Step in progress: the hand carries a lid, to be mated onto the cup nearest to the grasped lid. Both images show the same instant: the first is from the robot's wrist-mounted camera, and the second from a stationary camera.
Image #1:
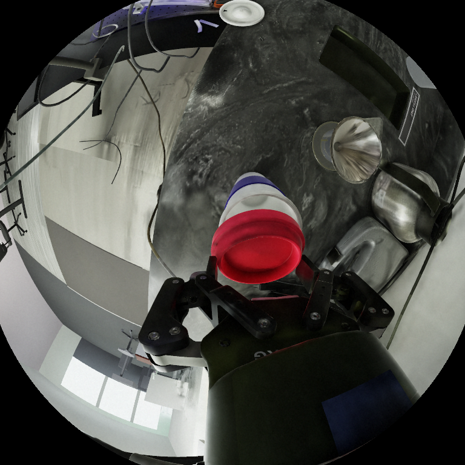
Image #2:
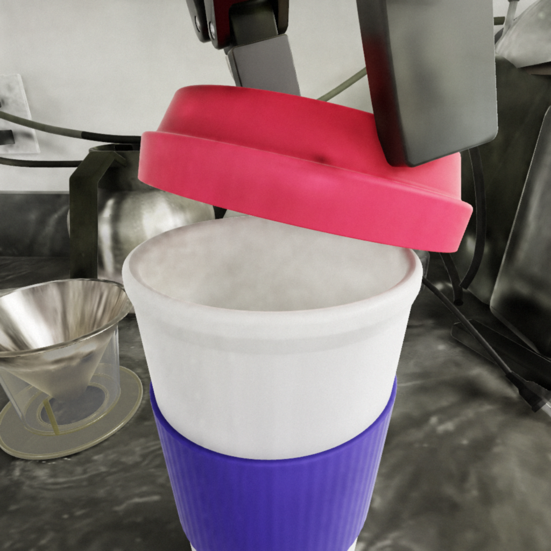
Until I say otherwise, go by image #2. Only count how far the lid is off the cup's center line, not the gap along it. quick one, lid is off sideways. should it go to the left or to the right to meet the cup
to the left
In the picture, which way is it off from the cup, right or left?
right
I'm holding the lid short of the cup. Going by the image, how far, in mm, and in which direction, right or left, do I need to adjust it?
7.4 mm, left
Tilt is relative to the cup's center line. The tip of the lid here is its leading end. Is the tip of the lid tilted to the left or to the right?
The tip is tilted to the left.
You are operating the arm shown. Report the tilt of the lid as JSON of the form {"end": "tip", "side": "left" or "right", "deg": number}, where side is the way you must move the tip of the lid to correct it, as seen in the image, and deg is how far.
{"end": "tip", "side": "right", "deg": 12}
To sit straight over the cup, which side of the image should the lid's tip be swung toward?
Right
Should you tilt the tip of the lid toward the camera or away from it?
away
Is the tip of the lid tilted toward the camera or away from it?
toward
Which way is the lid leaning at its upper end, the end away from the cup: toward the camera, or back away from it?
Back away from it
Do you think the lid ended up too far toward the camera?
Yes
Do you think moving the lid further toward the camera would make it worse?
Yes
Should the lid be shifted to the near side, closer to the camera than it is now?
No
